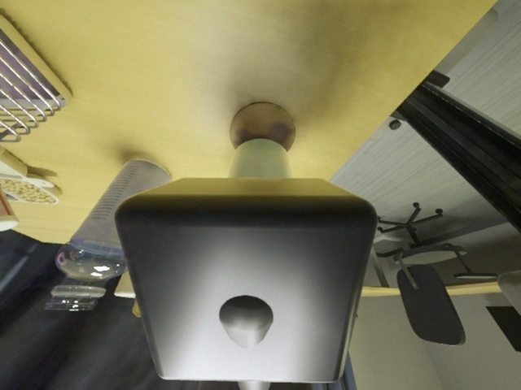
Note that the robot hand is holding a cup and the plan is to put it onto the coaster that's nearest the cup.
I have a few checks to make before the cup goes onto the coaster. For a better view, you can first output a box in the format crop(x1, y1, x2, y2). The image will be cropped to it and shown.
crop(200, 70, 340, 210)
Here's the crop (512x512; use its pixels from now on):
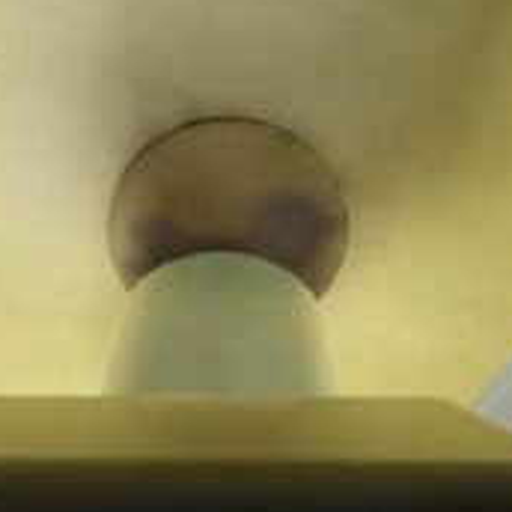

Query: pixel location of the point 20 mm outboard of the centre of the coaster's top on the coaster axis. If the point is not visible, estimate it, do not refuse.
(227, 282)

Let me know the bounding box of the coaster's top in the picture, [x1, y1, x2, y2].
[105, 121, 349, 340]

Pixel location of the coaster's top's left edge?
(106, 248)

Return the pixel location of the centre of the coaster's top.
(227, 249)

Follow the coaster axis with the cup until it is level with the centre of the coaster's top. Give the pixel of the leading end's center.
(221, 301)

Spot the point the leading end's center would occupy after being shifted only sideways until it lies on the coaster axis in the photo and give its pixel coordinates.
(227, 294)

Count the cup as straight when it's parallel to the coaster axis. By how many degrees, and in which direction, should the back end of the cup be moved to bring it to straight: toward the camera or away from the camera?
4°, away from the camera

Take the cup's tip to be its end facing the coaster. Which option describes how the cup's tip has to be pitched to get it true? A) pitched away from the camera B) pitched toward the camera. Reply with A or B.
B

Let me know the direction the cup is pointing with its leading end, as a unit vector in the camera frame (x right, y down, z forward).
[0.01, -0.76, 0.65]

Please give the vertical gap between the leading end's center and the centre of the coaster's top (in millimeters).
27 mm

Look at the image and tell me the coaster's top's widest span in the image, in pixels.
244 px

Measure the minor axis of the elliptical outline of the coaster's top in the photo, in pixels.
217 px

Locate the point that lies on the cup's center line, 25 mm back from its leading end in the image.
(220, 391)

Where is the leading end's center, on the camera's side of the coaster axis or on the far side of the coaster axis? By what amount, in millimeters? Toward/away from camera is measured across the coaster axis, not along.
Far side, 24 mm

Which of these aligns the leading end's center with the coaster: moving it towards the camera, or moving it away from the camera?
Towards

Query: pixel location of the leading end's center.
(220, 346)
